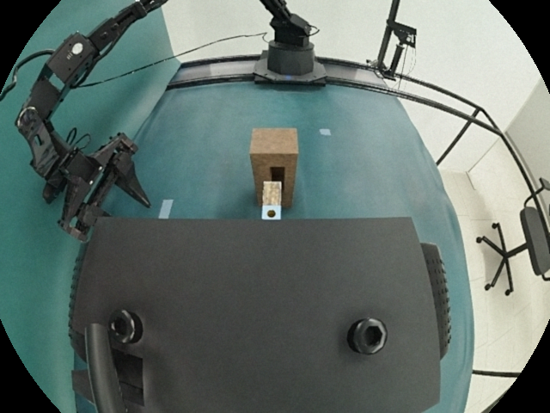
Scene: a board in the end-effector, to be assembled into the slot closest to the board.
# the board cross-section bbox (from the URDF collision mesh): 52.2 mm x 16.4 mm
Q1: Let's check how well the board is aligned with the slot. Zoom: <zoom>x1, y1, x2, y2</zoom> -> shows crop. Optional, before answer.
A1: <zoom>200, 140, 310, 250</zoom>
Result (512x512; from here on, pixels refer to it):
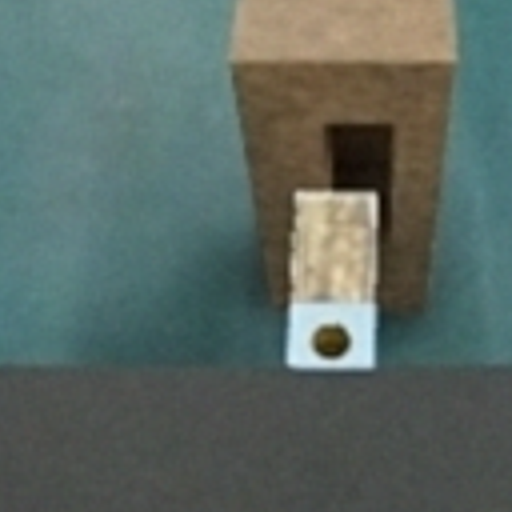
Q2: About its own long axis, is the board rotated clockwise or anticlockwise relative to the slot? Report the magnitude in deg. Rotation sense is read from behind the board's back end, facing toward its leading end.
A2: Clockwise, 1 degree
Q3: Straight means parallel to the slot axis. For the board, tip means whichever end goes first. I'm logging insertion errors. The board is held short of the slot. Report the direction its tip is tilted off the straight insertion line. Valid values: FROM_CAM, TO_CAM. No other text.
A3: TO_CAM
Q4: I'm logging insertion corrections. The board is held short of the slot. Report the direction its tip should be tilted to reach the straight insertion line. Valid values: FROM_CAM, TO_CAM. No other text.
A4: FROM_CAM
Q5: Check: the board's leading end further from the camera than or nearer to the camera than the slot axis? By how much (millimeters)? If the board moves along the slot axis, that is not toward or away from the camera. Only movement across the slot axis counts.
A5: Nearer, 8 mm
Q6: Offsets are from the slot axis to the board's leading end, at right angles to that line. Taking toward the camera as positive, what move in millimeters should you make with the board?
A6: -8 mm
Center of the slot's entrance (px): (359, 188)
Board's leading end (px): (336, 254)
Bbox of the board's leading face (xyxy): [297, 193, 374, 303]
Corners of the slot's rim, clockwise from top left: (322, 122), (397, 123), (391, 243), (328, 242)
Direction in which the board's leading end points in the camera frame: [0.02, -0.90, 0.44]
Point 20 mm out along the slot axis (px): (358, 254)
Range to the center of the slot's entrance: 24.6 cm
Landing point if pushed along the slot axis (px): (339, 168)
